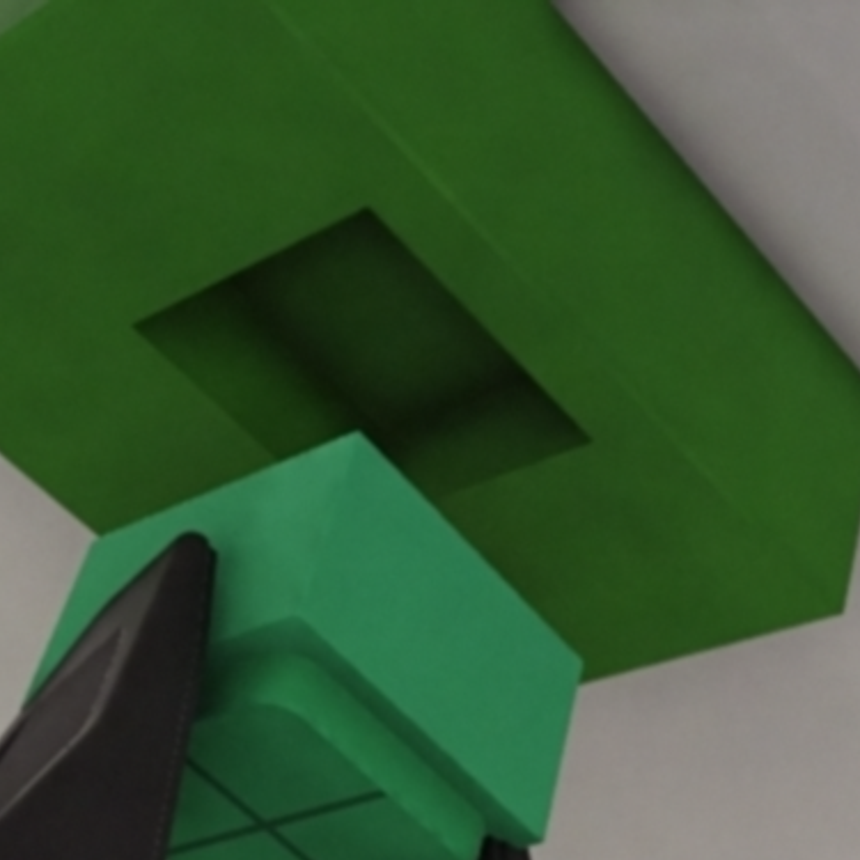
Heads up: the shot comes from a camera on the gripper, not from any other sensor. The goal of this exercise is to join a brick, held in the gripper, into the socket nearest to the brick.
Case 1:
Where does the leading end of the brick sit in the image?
(336, 600)
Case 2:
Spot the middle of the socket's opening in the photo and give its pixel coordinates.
(359, 382)
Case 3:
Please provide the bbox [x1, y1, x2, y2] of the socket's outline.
[130, 205, 594, 529]
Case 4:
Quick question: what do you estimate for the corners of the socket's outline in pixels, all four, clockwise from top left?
(130, 325), (367, 205), (594, 441), (352, 529)
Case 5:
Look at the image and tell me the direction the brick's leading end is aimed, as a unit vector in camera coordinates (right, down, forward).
[0.21, -0.74, 0.64]
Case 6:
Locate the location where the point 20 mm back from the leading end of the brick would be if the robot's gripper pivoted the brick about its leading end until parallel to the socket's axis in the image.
(264, 788)
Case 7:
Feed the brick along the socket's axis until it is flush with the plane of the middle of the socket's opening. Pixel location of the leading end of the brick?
(437, 334)
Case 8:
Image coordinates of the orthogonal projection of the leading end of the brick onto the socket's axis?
(254, 642)
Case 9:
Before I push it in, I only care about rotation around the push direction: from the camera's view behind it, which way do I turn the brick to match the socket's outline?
Counterclockwise
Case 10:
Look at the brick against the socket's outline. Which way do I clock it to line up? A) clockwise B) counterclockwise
B
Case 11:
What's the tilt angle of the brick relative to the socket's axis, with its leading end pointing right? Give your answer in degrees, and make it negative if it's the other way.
-2
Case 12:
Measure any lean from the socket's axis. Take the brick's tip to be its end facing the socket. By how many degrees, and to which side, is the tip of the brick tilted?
2° to the left
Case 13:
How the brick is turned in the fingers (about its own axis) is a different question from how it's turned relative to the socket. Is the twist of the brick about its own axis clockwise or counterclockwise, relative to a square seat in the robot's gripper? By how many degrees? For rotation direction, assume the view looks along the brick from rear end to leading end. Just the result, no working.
clockwise, 9°
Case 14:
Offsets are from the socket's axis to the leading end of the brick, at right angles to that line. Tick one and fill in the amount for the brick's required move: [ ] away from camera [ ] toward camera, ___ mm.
Away from camera, 11 mm
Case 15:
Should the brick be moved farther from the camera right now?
Yes
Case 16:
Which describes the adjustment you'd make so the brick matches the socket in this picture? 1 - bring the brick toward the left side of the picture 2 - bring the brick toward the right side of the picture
1
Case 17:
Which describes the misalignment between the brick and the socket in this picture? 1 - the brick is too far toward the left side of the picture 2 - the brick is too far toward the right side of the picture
2
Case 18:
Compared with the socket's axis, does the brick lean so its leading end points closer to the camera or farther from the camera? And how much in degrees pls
farther, 3°
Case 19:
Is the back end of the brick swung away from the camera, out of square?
No
